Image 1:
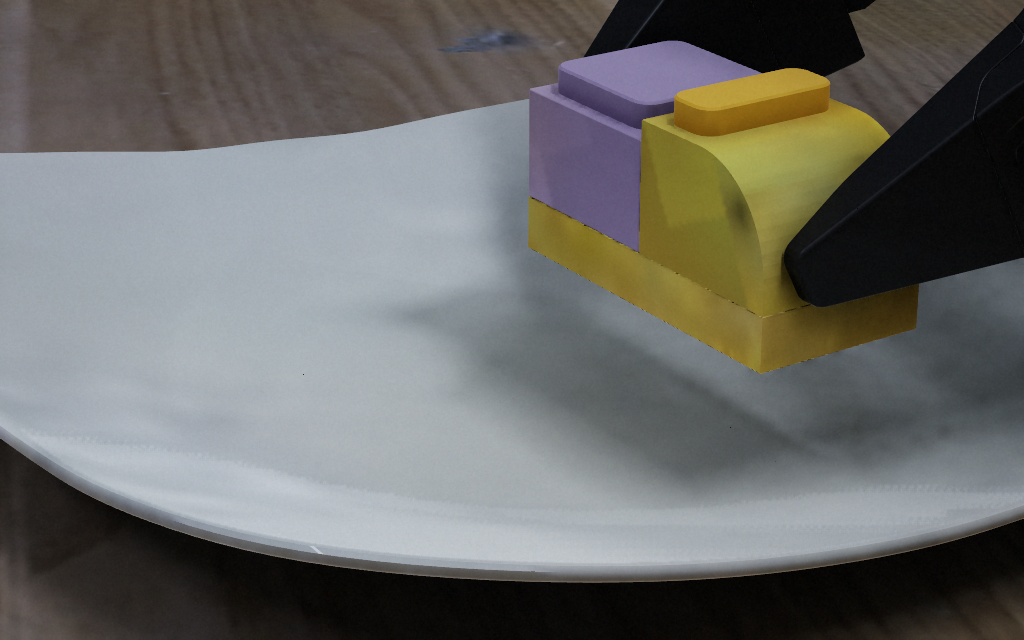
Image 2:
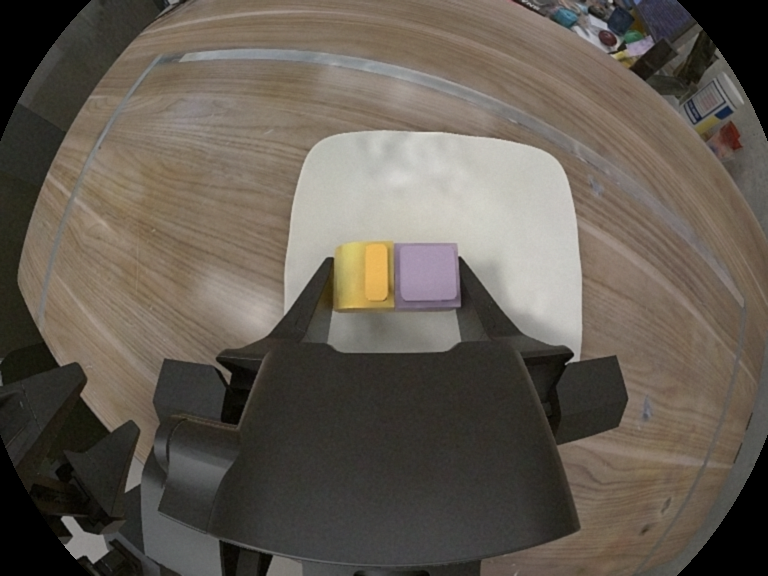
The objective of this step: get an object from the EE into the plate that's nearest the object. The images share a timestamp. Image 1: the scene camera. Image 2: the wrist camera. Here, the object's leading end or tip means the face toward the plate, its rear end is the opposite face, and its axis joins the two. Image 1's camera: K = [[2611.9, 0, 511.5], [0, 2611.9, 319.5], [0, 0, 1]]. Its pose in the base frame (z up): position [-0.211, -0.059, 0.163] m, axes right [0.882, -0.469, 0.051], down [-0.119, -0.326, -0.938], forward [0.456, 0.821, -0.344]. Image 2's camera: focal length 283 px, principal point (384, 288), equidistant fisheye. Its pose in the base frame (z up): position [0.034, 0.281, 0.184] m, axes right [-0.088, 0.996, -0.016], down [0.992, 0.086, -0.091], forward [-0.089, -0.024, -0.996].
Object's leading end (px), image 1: (714, 287)
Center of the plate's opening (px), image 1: (547, 307)
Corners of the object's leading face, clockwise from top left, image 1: (528, 248), (676, 211), (916, 329), (760, 374)
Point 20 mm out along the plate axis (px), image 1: (554, 199)
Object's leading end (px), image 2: (393, 285)
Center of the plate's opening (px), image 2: (447, 272)
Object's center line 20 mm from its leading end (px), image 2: (394, 278)
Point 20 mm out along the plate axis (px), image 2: (454, 267)
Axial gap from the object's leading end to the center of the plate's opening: 14 mm
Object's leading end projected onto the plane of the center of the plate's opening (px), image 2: (393, 287)
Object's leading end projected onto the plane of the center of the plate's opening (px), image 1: (708, 363)
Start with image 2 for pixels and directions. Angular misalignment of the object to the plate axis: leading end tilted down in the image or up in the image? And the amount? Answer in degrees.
4 degrees down
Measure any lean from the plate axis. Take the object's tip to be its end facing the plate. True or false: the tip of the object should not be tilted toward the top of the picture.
False
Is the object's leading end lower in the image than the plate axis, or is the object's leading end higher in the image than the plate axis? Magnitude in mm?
9 mm lower
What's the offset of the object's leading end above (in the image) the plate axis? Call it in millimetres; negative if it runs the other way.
-9
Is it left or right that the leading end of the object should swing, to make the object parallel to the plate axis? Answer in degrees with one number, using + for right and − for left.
-1
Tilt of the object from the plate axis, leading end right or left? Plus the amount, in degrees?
1 degree right
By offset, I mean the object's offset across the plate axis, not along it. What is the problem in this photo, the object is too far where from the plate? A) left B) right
A
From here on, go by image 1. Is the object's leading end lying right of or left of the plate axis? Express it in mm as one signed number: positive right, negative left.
28
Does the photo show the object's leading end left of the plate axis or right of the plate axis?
Right
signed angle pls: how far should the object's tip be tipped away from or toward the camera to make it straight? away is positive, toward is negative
-3°
